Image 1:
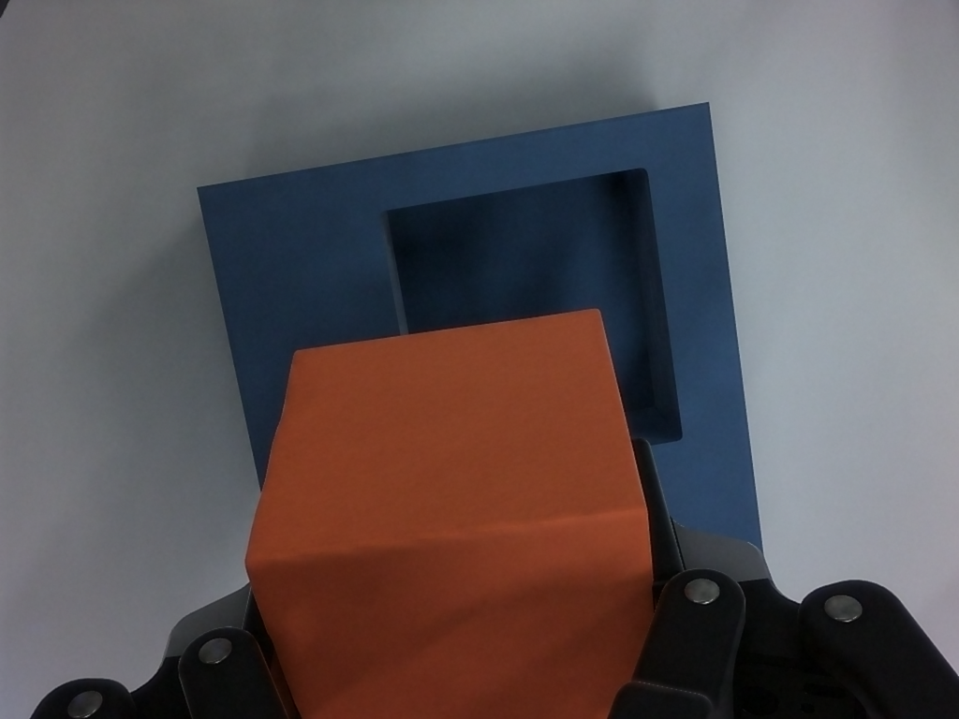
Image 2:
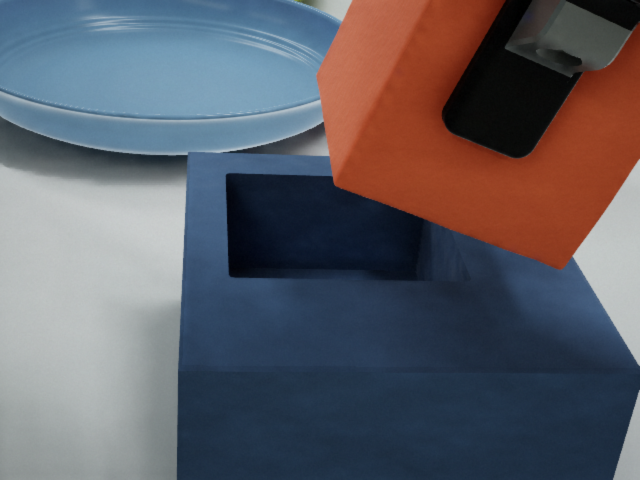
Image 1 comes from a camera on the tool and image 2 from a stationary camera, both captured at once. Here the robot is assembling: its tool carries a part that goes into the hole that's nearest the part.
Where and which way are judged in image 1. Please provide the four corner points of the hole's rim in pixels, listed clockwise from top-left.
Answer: (378, 211), (647, 166), (683, 440), (427, 483)

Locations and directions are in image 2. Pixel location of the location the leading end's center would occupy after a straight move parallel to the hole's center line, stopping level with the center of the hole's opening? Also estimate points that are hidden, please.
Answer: (417, 258)

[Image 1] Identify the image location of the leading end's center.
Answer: (469, 455)

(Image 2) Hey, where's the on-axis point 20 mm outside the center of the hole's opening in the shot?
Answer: (345, 159)

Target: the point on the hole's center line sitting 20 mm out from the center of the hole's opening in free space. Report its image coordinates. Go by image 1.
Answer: (542, 343)

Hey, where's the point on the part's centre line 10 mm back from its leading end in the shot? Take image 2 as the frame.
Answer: (450, 137)

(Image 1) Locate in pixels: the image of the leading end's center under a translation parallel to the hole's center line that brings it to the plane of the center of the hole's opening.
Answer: (466, 423)

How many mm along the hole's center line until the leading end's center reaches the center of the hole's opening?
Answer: 27 mm

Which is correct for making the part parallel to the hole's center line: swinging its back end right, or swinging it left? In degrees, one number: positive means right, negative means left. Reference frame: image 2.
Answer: -21

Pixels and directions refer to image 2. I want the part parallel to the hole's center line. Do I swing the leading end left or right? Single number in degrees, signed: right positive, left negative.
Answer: +21

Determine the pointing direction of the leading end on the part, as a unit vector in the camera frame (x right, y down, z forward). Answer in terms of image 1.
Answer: [-0.03, -0.53, 0.85]

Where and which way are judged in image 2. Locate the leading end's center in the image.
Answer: (431, 169)

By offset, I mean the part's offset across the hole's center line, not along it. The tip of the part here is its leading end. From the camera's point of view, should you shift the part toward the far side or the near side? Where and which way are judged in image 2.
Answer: The far side

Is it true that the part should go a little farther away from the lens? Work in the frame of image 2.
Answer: Yes

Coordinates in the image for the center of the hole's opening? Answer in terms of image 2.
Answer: (339, 223)

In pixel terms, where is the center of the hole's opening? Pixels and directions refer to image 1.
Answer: (534, 328)

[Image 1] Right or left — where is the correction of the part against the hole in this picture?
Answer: Right

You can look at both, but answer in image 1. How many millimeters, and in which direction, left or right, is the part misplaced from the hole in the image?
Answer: 16 mm, left
